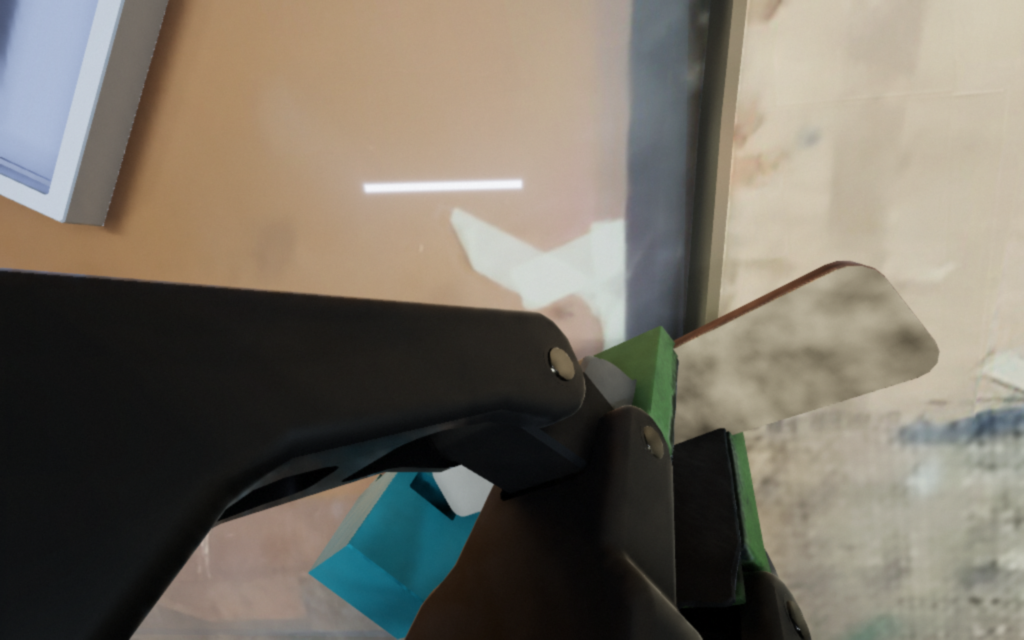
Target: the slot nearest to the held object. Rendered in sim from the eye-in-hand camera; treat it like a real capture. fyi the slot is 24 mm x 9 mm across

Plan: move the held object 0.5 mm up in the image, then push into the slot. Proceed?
Not yet. Swing the held object's tail end 7° up in the image, pivoting on its leading end. Roll it 19° counterclockwise, as seen from its tail end. Then make that move, and guide it straight in.
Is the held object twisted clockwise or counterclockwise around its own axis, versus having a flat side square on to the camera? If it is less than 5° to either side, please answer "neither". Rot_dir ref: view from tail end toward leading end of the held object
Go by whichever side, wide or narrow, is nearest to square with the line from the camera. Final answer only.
counterclockwise
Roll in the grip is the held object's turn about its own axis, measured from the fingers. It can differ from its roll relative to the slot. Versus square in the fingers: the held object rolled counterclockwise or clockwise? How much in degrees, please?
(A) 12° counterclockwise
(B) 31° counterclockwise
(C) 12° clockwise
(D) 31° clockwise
C
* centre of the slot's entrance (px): [436, 494]
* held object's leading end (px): [448, 488]
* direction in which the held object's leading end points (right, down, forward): [-0.67, 0.50, 0.55]
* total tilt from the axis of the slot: 7°
